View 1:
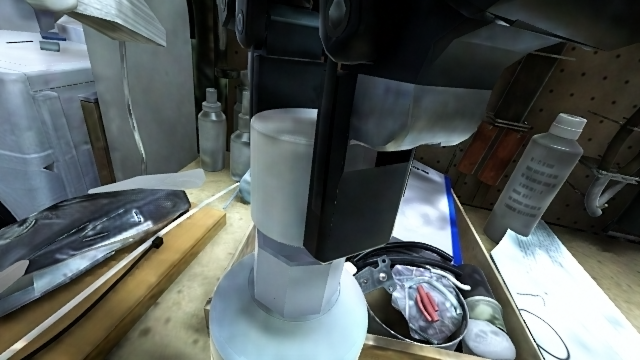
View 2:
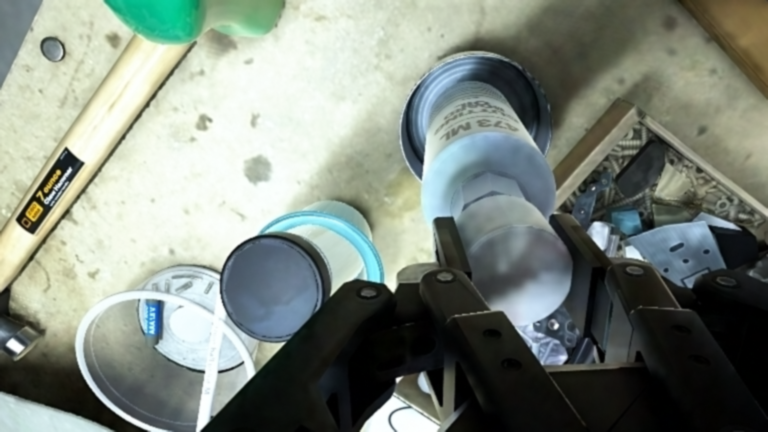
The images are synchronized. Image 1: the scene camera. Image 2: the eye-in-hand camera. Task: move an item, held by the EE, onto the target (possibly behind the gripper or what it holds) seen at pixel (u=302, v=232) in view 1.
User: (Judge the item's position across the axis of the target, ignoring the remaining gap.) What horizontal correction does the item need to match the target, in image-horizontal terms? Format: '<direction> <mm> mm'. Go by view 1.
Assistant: left 1.3 mm
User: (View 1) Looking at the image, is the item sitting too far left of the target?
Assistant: No
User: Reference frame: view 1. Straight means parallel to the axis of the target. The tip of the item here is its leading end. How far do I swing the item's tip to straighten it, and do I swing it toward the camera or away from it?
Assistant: 5°, away from the camera
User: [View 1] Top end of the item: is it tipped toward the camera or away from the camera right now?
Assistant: away
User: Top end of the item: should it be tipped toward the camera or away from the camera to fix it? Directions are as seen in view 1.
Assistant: toward
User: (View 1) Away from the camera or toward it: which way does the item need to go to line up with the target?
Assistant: toward
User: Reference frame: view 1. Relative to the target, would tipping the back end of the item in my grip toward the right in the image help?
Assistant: Yes
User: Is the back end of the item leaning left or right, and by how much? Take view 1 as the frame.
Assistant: Left, 3°
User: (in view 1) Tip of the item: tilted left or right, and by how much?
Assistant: Right by 3°
